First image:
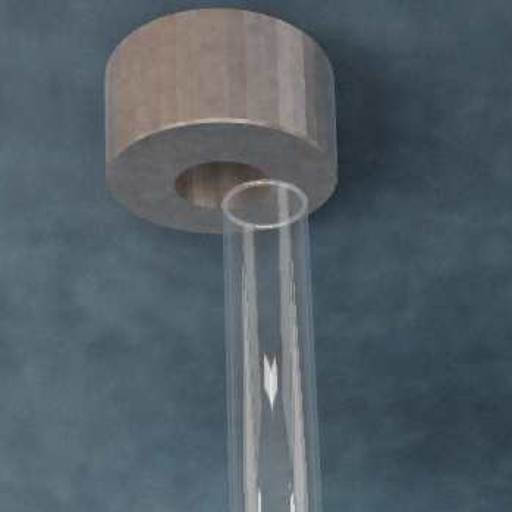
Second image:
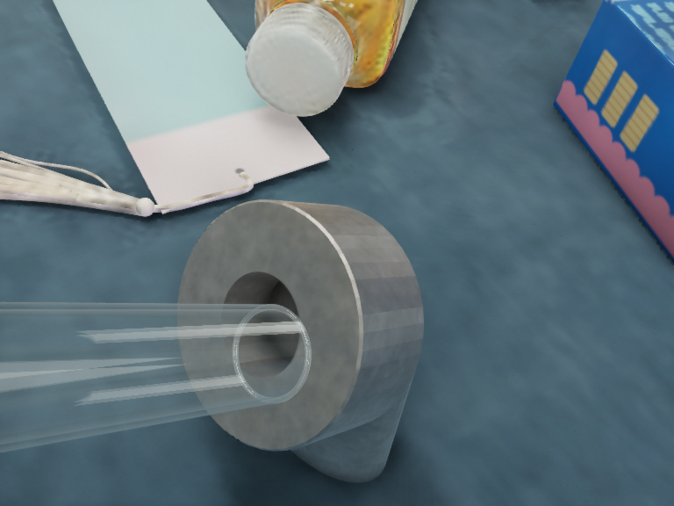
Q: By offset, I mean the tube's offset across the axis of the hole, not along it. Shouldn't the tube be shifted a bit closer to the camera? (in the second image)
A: No

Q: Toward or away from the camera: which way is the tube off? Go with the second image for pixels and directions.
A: Toward the camera

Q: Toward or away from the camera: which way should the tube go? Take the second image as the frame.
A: Away from the camera

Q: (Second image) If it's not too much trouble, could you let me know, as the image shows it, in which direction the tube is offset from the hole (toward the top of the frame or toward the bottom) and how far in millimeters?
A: Toward the bottom of the frame, 6.3 mm

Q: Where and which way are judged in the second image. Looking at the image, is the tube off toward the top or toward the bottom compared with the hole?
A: It's off toward the bottom of the image.

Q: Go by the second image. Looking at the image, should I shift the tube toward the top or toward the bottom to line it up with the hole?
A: Shift it toward the top of the image.

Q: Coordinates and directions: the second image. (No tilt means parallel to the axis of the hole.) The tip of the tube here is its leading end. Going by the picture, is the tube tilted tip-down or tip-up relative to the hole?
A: tip-down

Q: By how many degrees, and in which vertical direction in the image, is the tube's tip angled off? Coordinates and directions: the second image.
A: 3.5° down

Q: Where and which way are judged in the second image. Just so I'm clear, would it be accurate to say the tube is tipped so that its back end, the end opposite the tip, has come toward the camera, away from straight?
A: Yes

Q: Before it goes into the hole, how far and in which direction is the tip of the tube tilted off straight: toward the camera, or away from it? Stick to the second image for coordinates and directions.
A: 4.3° away from the camera
